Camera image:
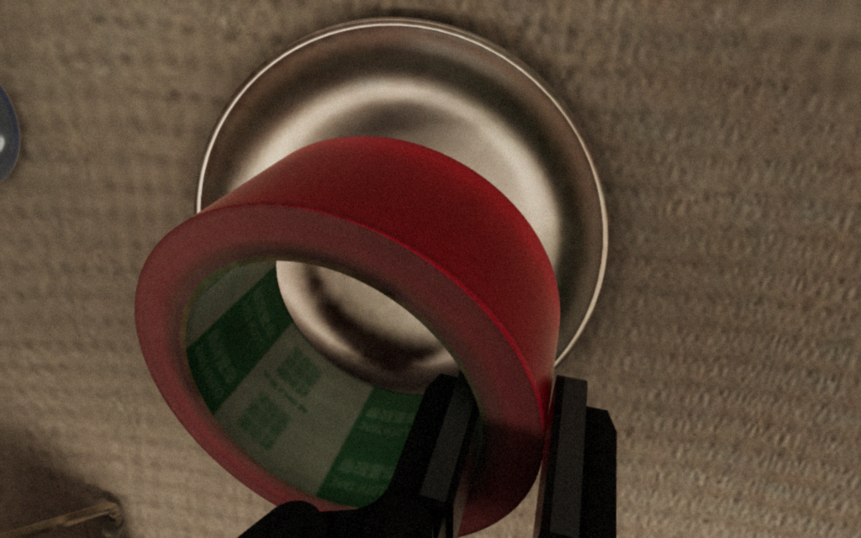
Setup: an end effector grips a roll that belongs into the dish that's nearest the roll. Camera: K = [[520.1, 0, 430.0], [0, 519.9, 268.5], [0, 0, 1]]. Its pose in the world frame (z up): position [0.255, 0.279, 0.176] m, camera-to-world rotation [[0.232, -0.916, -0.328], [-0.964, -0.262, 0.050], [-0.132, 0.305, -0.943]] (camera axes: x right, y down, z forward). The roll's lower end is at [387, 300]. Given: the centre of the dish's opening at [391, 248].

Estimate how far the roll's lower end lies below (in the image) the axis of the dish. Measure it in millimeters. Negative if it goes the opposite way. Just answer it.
11.0

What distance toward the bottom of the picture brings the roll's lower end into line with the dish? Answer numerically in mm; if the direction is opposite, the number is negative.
-11.0

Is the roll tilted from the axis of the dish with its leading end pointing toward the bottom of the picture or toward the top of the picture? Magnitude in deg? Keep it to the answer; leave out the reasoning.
Up, 13.1°

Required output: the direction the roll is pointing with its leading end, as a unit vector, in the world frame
[0.26, -0.10, -0.96]

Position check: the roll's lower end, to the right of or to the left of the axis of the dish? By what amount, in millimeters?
Right, 2.3 mm

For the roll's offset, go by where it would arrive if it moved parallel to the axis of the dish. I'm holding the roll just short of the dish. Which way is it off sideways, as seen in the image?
Right.

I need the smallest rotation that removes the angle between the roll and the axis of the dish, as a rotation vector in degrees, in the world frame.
[6, 15, 0]

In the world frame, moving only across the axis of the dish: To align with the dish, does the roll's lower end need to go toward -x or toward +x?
+x

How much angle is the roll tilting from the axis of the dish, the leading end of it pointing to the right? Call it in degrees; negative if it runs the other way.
8.8

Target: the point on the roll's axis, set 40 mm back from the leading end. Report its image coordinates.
[329, 392]

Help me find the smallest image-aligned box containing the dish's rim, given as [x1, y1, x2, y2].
[201, 27, 600, 421]

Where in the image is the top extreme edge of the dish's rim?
[386, 27]

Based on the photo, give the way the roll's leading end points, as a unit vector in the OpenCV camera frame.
[0.28, -0.50, 0.82]

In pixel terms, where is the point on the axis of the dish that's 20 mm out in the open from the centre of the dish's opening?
[378, 266]

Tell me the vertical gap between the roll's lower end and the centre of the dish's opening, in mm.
18.9 mm

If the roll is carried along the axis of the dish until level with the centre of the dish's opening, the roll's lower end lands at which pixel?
[399, 280]

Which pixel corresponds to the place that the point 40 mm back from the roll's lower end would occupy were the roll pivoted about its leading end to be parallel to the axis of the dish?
[351, 363]
